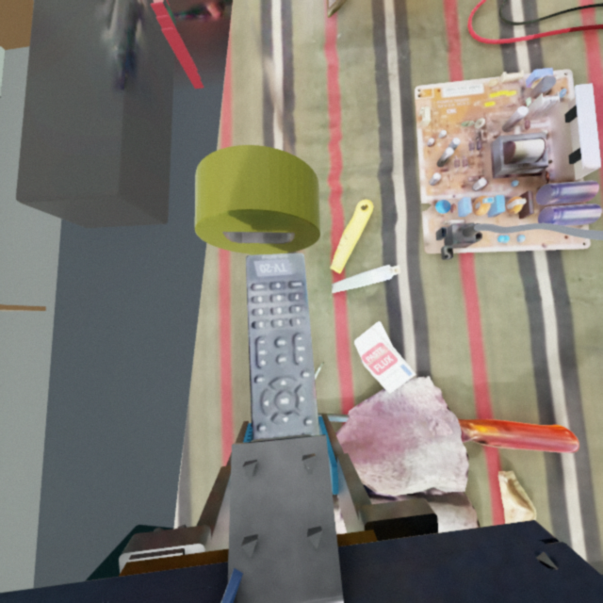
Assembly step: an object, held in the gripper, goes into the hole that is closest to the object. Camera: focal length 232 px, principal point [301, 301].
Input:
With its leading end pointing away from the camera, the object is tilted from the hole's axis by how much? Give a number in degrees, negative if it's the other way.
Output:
3
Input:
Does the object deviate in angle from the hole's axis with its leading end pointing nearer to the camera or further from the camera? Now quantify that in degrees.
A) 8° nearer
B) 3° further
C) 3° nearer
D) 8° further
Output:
B
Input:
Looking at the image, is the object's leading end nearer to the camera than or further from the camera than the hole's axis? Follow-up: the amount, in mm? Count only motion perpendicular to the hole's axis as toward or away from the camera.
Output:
Hard to tell from this view: probably between 11 mm nearer and 1 mm nearer. A closer look or another angle would help.
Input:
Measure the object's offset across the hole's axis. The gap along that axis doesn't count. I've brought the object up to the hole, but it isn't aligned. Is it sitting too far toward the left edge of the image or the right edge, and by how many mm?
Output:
The right edge, 11 mm
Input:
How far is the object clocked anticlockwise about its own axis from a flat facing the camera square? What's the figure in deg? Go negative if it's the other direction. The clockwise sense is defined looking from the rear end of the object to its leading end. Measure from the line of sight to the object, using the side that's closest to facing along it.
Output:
0
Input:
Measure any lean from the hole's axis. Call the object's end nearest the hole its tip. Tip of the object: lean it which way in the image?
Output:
Right
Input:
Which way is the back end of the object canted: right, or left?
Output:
It's canted right.
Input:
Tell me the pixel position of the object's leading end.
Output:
[275, 257]
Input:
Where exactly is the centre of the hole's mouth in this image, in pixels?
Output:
[260, 238]
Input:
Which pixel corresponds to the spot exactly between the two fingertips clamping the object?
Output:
[286, 429]
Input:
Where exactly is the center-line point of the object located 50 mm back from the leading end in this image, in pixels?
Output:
[279, 322]
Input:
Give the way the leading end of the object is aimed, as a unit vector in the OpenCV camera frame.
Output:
[-0.07, -0.99, 0.11]
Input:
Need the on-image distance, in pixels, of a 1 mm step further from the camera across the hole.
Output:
0.4
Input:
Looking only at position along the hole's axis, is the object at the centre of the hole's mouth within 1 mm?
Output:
no
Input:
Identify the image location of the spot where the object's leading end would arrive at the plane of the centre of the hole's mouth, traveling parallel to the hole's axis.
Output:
[275, 235]
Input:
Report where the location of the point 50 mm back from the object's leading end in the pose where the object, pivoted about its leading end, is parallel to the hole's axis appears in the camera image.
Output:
[276, 322]
